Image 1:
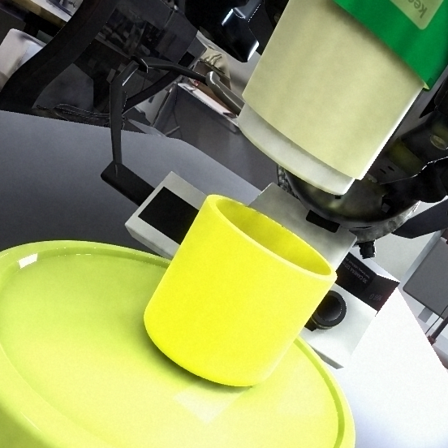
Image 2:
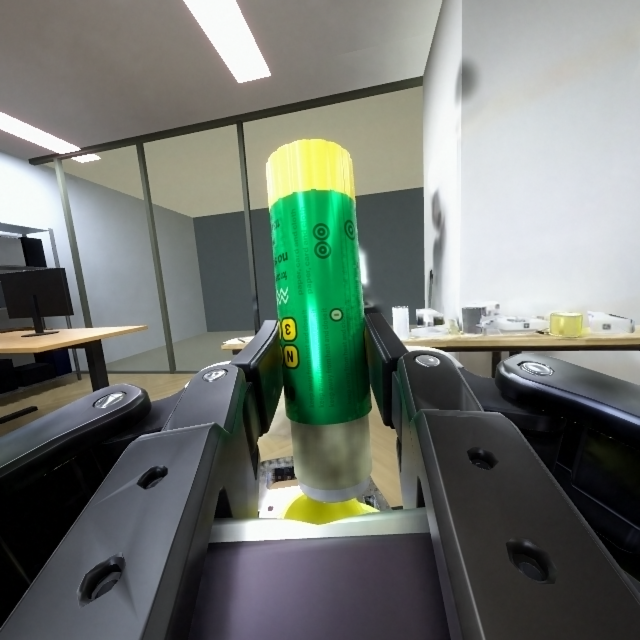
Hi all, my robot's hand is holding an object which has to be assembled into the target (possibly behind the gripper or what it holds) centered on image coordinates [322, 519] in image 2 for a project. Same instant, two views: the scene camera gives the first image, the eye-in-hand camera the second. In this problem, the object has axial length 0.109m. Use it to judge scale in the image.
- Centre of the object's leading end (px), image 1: [292, 159]
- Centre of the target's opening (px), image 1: [276, 237]
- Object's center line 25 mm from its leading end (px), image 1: [364, 37]
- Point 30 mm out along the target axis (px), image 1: [356, 108]
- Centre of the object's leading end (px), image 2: [334, 479]
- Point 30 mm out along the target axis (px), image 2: [316, 441]
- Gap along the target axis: 15.1 mm
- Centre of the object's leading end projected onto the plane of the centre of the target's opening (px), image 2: [336, 518]
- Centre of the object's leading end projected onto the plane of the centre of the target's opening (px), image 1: [254, 222]

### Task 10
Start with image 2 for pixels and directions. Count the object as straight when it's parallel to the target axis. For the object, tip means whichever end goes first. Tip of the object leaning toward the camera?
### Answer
Yes

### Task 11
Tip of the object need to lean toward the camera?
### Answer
No

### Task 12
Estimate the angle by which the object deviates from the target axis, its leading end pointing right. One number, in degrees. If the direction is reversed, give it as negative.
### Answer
0.5

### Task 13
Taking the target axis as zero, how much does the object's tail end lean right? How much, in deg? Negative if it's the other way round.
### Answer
-0.5

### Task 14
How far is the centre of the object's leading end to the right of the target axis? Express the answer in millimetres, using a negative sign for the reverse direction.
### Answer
5.3

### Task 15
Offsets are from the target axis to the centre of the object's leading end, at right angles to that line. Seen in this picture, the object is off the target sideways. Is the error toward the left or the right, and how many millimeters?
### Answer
Toward the right, 5.3 mm

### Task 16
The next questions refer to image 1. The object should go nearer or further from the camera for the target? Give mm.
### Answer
Nearer, 0.7 mm.

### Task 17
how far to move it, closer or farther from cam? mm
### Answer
closer, 0.7 mm
